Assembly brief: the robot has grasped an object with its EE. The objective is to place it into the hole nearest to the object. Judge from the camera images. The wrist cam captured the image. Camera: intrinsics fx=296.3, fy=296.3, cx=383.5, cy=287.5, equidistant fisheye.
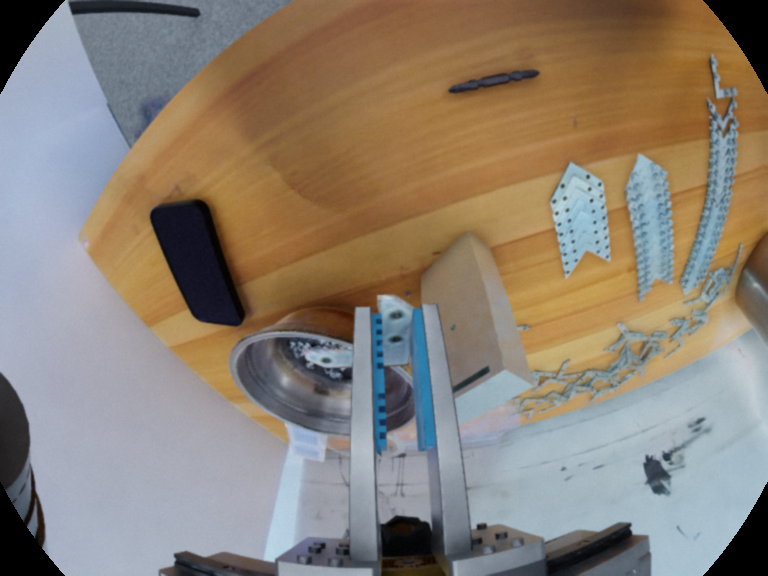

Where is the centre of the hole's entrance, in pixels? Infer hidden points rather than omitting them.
(458, 386)

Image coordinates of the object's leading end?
(409, 364)

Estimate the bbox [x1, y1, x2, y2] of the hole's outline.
[432, 365, 489, 405]

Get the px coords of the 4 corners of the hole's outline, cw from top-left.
(432, 398), (488, 365), (489, 371), (432, 405)

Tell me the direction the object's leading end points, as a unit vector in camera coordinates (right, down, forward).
[0.72, 0.47, 0.52]

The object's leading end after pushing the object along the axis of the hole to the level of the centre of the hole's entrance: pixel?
(461, 388)

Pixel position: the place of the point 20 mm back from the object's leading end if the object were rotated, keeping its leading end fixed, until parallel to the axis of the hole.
(372, 345)

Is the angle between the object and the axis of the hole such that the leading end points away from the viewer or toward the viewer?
away

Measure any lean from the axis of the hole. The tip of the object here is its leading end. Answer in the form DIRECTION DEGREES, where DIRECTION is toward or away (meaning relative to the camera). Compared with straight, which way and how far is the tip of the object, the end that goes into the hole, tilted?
away 13.3

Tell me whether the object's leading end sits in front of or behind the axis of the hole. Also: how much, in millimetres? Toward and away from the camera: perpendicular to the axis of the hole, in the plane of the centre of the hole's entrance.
2.2 mm in front
